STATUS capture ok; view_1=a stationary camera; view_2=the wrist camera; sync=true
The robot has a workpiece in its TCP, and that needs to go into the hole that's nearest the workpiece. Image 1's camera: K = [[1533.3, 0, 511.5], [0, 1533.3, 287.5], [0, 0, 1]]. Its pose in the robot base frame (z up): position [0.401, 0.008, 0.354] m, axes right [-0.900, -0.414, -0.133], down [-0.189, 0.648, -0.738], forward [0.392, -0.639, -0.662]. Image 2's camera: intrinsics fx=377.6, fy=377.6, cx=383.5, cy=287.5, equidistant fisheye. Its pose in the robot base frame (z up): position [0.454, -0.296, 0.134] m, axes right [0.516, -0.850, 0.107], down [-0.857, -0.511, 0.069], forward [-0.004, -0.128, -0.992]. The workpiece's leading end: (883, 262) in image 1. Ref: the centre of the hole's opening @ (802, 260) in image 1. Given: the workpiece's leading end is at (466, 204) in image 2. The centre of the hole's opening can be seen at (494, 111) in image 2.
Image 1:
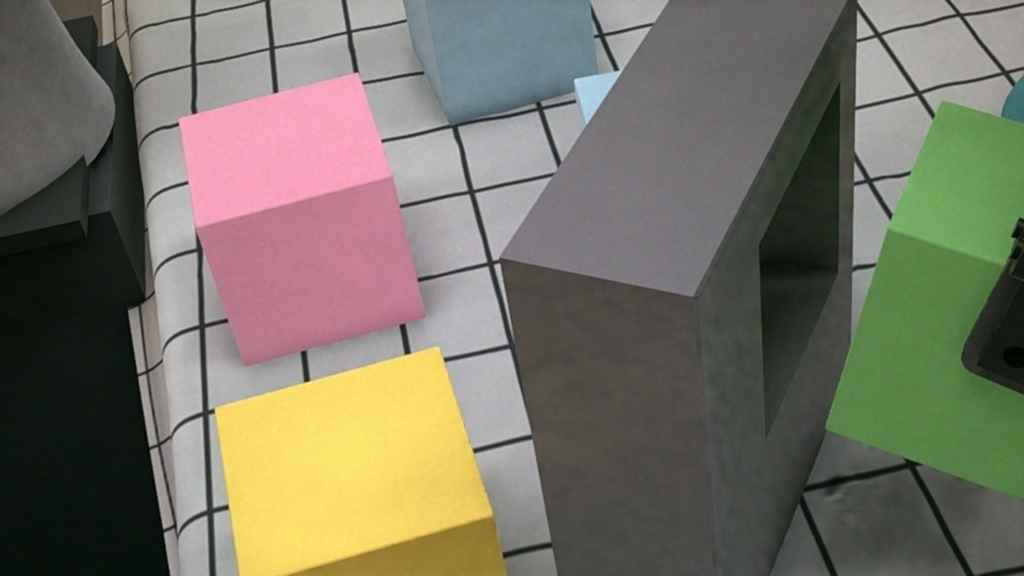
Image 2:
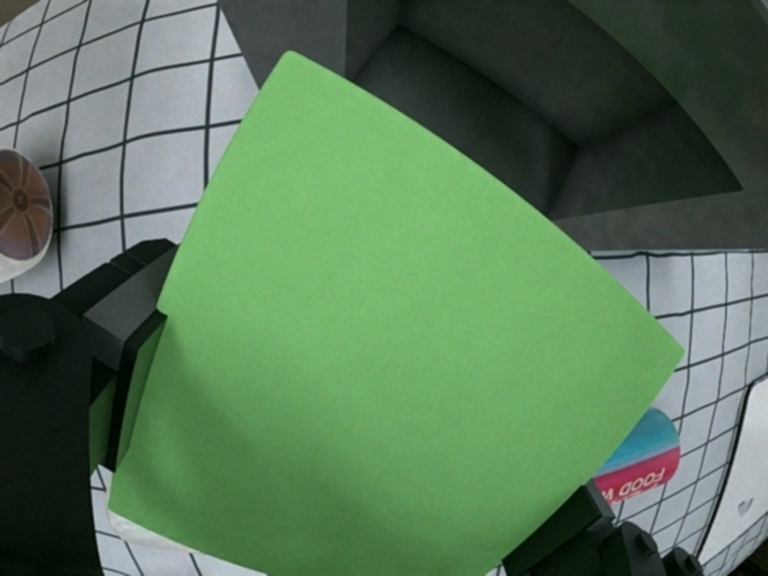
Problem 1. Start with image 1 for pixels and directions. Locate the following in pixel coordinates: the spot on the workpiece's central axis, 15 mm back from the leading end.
(936, 280)

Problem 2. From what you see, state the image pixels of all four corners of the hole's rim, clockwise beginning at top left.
(840, 80), (838, 273), (765, 440), (758, 245)

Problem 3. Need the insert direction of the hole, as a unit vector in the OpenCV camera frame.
[-0.90, -0.19, 0.39]

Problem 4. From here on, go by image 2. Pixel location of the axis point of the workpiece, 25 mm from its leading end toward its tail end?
(399, 310)

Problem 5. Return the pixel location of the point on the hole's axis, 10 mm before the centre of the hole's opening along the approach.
(473, 146)

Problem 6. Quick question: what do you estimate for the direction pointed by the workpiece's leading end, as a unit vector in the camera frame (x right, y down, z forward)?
[0.52, -0.83, -0.19]

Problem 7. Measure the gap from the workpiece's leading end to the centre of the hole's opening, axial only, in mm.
21.5

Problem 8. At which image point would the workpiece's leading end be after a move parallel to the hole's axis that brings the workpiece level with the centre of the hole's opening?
(513, 122)

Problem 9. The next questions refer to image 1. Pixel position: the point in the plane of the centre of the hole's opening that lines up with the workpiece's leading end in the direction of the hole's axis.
(807, 248)

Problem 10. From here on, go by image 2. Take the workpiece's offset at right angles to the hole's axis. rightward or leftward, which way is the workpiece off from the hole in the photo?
rightward

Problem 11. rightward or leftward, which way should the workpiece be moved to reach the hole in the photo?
leftward

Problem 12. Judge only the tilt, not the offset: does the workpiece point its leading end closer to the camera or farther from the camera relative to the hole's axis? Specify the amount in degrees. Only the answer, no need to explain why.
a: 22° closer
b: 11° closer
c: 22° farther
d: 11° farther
b

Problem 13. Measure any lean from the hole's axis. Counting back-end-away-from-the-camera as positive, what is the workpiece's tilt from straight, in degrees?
11 degrees

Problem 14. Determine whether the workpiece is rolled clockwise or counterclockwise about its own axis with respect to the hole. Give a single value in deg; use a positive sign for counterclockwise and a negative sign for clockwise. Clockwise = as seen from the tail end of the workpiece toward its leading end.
-8

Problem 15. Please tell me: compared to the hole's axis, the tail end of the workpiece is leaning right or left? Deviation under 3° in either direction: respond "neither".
neither
